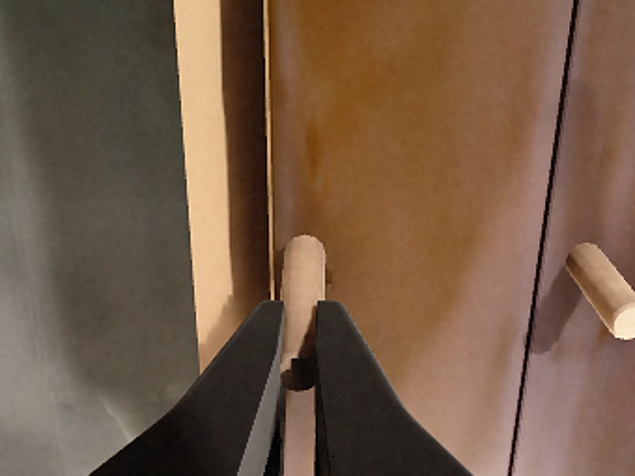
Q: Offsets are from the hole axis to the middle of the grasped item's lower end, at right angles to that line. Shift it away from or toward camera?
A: Away
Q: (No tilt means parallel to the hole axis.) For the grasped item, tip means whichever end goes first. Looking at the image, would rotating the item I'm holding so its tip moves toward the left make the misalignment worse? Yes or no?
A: No
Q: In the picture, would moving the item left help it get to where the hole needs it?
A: No
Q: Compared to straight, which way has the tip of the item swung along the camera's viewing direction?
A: Toward the camera
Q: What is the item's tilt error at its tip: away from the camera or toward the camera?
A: The tip is off by 2° toward the camera.
